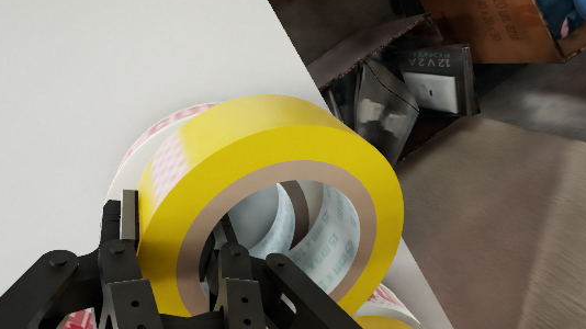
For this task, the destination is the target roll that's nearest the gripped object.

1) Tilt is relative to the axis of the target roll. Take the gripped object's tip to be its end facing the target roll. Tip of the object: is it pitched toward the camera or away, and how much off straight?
Toward, 13°

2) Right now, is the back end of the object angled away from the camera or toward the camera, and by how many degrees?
Away from the camera, 13 degrees

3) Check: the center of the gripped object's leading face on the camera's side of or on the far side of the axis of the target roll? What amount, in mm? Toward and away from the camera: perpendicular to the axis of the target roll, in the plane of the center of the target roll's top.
Camera's side, 13.1 mm

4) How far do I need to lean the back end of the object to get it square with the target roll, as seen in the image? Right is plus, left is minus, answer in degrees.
-2°

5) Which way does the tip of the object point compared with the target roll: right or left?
Left

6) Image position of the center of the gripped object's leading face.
(258, 207)

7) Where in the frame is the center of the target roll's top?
(230, 230)

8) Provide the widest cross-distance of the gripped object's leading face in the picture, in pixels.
241 px

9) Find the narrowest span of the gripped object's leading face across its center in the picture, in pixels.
194 px

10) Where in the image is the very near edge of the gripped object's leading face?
(218, 103)

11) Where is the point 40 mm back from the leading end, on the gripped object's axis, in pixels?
(283, 253)

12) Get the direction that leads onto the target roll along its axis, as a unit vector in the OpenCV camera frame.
[-0.27, -0.19, 0.94]

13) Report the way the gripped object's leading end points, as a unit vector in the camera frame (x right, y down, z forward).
[-0.36, -0.37, 0.85]

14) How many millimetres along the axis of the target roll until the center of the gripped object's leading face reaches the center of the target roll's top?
16.0 mm

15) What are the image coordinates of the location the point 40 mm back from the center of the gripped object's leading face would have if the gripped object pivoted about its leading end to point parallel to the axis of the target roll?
(275, 239)

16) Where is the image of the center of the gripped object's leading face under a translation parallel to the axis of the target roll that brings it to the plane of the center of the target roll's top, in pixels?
(252, 197)
